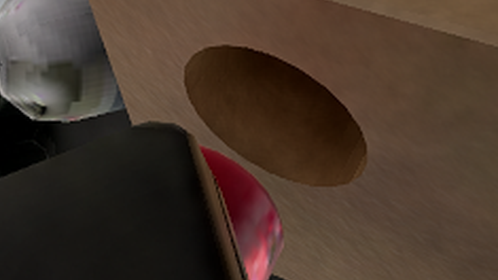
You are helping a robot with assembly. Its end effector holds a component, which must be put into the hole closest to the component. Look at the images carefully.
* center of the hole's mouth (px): [271, 119]
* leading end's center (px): [216, 195]
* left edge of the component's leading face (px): [149, 147]
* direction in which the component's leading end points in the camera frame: [0.53, -0.60, 0.60]
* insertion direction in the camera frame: [0.52, -0.71, 0.48]
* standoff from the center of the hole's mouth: 9 mm
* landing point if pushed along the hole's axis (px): [266, 118]
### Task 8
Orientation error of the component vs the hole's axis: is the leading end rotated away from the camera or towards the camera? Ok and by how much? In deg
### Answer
9° away
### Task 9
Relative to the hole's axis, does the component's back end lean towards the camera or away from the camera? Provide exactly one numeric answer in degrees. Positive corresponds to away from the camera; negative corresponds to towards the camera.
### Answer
-9
